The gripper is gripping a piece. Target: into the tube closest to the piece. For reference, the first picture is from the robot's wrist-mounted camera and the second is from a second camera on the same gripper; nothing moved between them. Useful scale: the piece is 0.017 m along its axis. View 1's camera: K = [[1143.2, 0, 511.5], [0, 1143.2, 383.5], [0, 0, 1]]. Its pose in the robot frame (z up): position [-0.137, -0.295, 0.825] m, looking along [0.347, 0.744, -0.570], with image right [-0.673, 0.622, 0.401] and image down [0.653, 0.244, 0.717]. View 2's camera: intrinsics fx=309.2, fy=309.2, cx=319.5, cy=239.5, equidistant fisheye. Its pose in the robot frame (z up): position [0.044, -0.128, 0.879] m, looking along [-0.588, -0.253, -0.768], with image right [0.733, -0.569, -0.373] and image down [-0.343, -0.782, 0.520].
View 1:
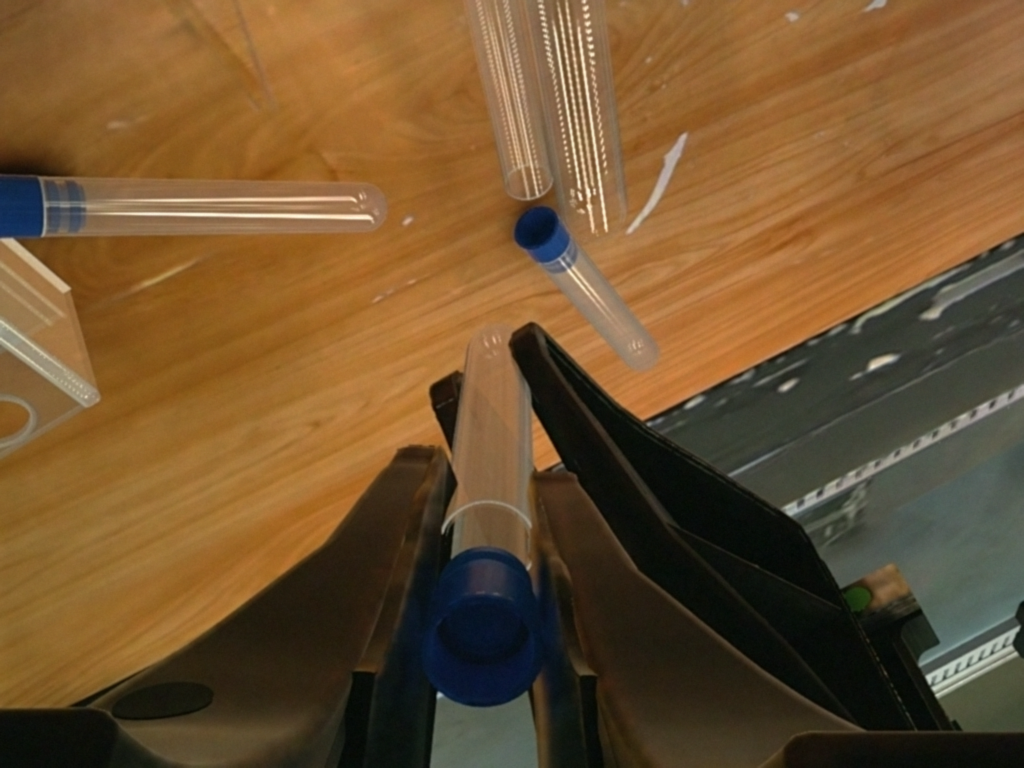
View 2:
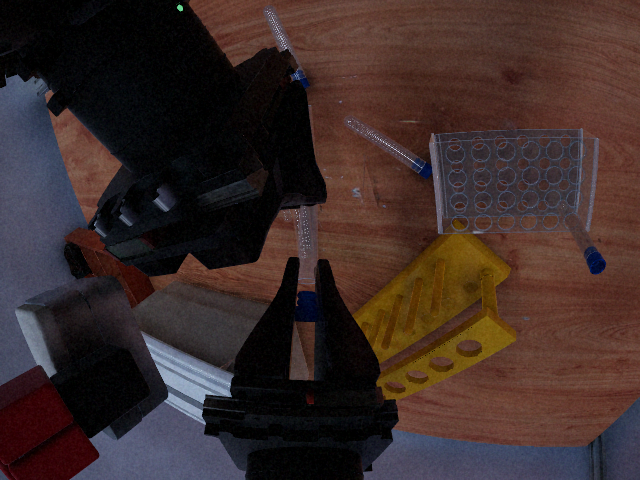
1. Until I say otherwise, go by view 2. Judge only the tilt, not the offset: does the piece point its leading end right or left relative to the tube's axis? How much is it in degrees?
Right, 1°
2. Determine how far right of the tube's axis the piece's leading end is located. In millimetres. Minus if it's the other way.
+0.2
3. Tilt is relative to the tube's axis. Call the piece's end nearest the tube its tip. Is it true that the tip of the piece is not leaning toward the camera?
No
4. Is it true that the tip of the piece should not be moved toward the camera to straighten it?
Yes
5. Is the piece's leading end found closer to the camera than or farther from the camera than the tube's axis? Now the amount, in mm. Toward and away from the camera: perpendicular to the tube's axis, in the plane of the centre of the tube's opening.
Closer, 1.6 mm
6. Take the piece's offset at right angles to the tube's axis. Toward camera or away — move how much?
1.6 mm away from the camera.
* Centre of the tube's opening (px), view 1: (487, 544)
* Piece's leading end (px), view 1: (485, 584)
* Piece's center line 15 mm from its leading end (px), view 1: (482, 644)
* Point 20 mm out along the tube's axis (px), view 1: (483, 635)
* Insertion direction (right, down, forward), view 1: [0.01, -0.35, 0.94]
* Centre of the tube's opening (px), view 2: (307, 281)
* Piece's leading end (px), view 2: (307, 292)
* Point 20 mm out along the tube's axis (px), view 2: (306, 315)
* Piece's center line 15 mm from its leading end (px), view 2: (306, 318)
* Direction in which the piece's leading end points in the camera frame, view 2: [0.02, -0.96, 0.29]
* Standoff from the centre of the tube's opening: 6.7 mm
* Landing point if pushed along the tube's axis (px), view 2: (307, 280)
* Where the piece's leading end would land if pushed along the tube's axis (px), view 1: (487, 556)
